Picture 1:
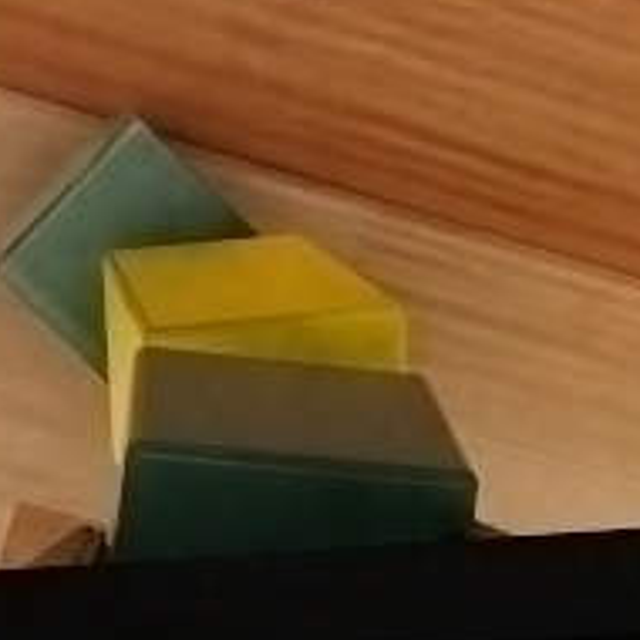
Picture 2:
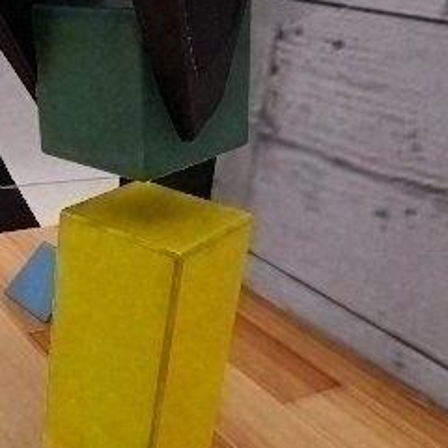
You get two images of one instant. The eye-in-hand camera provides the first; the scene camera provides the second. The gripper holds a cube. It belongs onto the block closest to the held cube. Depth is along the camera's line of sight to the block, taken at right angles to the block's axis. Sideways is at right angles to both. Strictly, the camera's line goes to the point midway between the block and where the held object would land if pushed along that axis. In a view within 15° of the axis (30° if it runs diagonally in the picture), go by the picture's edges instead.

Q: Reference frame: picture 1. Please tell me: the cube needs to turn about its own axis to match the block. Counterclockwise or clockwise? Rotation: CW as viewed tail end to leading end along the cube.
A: counterclockwise
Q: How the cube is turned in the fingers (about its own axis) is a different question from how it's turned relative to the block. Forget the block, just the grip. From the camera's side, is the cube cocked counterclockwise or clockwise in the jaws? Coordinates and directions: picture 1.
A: clockwise
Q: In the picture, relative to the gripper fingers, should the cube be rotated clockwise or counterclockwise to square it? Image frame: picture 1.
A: It should be rotated counterclockwise.
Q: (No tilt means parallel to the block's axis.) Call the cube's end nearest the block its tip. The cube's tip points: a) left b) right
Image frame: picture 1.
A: b
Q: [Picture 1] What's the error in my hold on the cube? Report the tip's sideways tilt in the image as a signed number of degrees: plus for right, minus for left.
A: 8°
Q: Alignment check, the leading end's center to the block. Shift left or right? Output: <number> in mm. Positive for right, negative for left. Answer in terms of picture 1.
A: 4.4
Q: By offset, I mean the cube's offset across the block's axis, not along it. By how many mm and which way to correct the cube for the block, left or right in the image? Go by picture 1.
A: 4.4 mm right
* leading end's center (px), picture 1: (264, 502)
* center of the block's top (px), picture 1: (285, 453)
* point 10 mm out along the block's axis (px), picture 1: (302, 479)
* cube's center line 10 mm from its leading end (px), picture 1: (270, 543)
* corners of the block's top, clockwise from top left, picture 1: (142, 330), (406, 304), (424, 573), (158, 608)
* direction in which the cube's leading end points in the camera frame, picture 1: [-0.08, -0.01, 1.00]
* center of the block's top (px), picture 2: (157, 210)
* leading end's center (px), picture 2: (142, 150)
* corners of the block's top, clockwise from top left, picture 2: (57, 208), (139, 176), (255, 213), (181, 254)
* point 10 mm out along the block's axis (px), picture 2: (163, 163)
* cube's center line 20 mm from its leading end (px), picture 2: (139, 47)
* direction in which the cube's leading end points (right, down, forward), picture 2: [0.08, 0.93, 0.37]
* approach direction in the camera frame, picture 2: [-0.05, 0.92, 0.39]
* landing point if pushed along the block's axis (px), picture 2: (136, 206)
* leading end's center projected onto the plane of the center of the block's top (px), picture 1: (246, 470)
